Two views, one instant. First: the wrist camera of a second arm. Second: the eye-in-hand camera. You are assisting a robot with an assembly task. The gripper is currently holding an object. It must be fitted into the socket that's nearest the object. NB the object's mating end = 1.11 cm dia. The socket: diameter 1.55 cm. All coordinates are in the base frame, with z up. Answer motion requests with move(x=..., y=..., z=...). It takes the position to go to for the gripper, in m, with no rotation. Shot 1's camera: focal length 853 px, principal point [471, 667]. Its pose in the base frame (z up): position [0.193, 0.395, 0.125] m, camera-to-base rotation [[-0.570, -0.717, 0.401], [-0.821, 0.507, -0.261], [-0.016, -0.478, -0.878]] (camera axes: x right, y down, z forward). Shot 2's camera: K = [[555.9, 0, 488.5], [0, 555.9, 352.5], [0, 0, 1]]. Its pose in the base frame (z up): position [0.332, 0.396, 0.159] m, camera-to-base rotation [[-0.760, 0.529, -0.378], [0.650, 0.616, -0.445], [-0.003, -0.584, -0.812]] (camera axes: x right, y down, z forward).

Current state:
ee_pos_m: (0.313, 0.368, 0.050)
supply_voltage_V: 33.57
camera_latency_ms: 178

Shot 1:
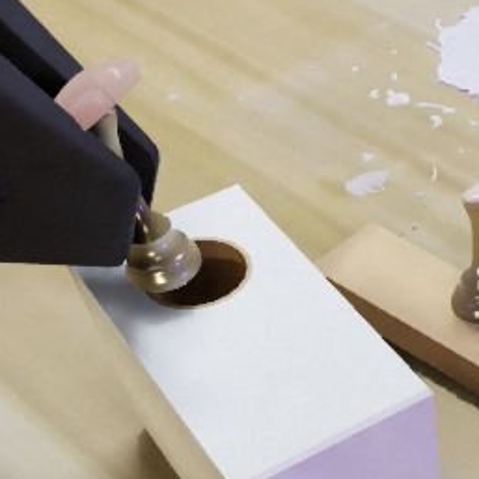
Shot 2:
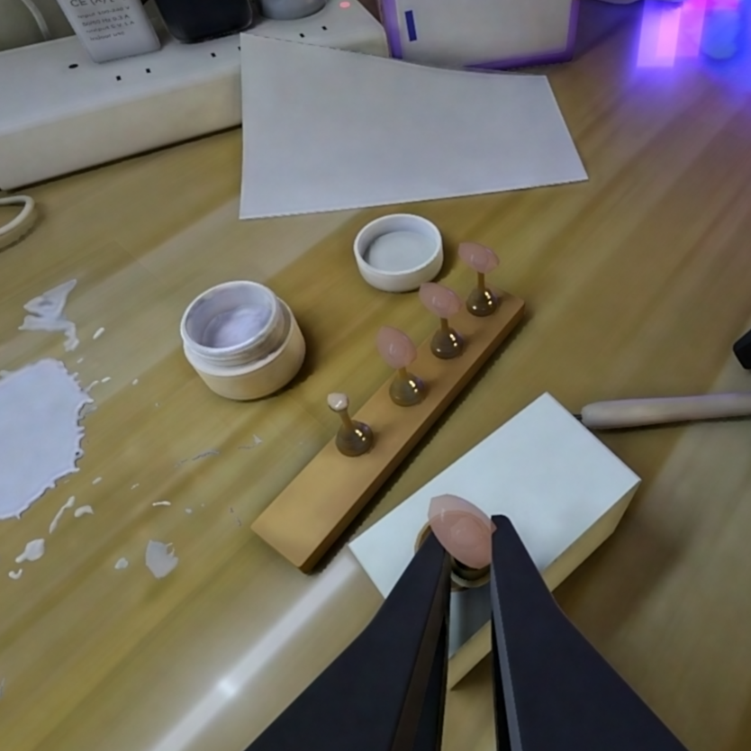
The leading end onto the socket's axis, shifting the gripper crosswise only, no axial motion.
move(x=0.314, y=0.363, z=0.050)

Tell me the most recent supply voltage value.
33.57 V
